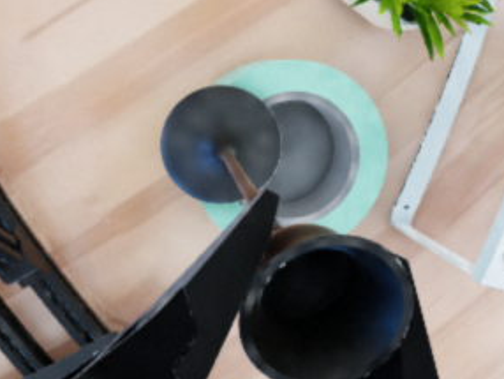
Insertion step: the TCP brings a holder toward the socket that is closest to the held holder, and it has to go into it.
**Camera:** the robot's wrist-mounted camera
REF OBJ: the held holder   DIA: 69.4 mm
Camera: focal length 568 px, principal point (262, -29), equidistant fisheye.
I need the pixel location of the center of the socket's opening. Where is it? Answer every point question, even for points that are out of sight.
(294, 160)

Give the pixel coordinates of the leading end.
(221, 144)

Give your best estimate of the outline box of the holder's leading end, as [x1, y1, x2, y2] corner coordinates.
[160, 85, 280, 202]

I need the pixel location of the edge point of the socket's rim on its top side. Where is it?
(294, 100)

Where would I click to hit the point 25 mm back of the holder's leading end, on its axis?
(225, 151)

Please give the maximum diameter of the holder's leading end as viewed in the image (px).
120 px

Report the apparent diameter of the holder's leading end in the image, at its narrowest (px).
117 px

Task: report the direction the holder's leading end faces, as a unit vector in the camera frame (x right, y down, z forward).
[-0.16, 0.16, 0.98]

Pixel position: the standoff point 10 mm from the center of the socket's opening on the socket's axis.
(298, 163)

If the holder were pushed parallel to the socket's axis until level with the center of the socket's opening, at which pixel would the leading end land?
(220, 143)

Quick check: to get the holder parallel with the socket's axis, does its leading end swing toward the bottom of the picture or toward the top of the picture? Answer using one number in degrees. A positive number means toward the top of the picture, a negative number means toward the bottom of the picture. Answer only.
0

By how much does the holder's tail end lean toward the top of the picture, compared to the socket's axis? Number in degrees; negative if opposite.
0

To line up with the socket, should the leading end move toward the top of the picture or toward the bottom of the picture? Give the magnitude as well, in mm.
Down, 11 mm

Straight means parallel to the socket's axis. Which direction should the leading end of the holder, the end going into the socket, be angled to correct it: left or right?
left
